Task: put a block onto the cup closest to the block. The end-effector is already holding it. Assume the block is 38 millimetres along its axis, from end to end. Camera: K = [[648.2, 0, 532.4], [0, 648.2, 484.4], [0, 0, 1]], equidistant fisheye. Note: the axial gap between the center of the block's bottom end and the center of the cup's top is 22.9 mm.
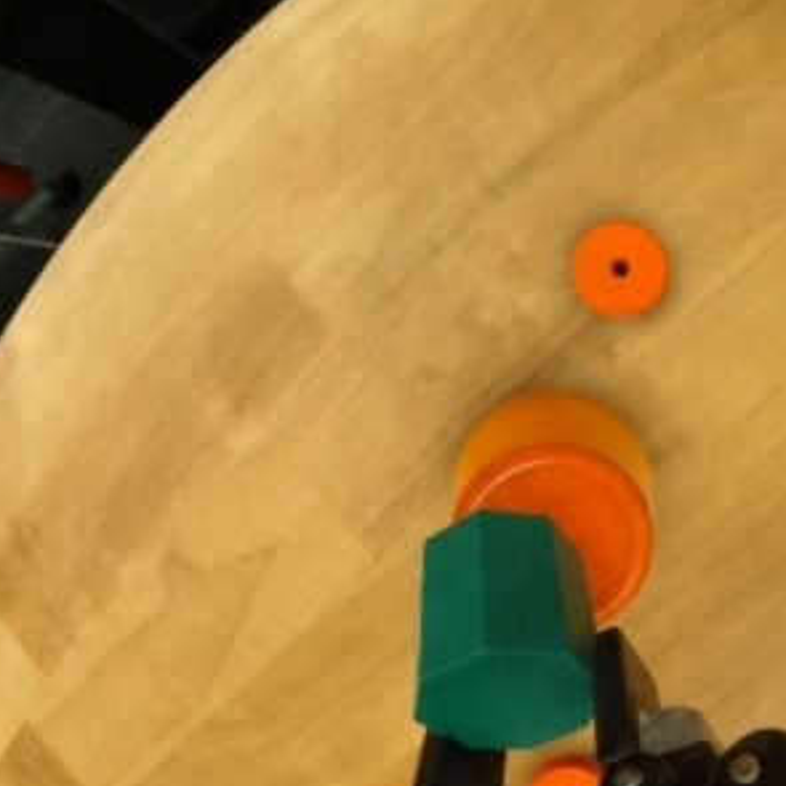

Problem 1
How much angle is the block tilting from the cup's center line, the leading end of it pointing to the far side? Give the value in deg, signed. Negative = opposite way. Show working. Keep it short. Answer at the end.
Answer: Leading end at (499, 569)
30 mm back along its center line: (507, 673)
If it were straight, that would be at (486, 618)
The difference has a component of 59.8 px to the far side
At about 4.45 px/mm, that's 59.8 / 4.45 = 13.4 mm
Its back end leans asin(13.4 / 30) = 27° that way, so its leading end points to the near side
Final answer: -27
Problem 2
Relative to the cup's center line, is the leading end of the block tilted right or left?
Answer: left
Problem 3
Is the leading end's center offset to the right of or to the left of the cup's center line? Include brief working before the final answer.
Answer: Leading end at (499, 569), cup at (551, 550)
Gap along the axis ≈ 22.9 mm
Pushed straight on, it lands at (506, 542)
Its miss has a component of 45.9 px left
Scale that way ≈ 3.68 px/mm
Offset = 45.9 / 3.68 = 12.5 mm
Final answer: left
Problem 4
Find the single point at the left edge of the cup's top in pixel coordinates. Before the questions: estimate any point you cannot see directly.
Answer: (456, 536)
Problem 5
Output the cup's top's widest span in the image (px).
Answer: 190 px
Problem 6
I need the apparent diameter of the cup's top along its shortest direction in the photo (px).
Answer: 181 px
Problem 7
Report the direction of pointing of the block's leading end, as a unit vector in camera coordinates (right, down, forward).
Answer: [-0.09, -0.63, 0.77]
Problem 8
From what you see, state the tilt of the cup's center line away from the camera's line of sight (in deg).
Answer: 17°
